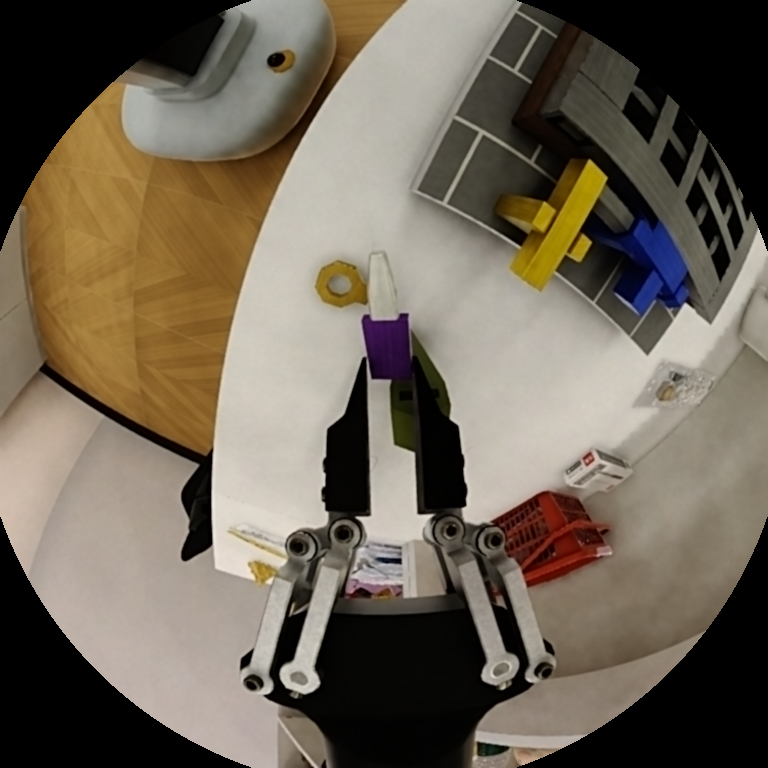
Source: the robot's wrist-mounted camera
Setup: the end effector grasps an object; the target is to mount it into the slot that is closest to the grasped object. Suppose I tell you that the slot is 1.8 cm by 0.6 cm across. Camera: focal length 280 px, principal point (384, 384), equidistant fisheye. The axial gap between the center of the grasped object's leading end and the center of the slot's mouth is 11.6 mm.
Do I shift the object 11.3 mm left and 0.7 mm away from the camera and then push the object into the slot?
No. That move goes the wrong way. Twist the object 8° counterclockwise, as seen from its back end. Shift the object 11.3 mm right and 0.7 mm away from the camera. Then guide it straight in.

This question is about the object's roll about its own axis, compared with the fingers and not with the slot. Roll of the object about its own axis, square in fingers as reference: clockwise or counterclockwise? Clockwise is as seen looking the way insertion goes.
clockwise
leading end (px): (392, 376)
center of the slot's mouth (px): (419, 394)
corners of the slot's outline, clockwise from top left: (398, 391), (438, 388), (440, 397), (399, 400)
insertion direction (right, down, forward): [0.09, 0.76, 0.65]
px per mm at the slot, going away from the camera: 1.5
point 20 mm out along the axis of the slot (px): (419, 357)
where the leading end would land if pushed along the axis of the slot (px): (393, 396)
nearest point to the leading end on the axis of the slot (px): (419, 373)
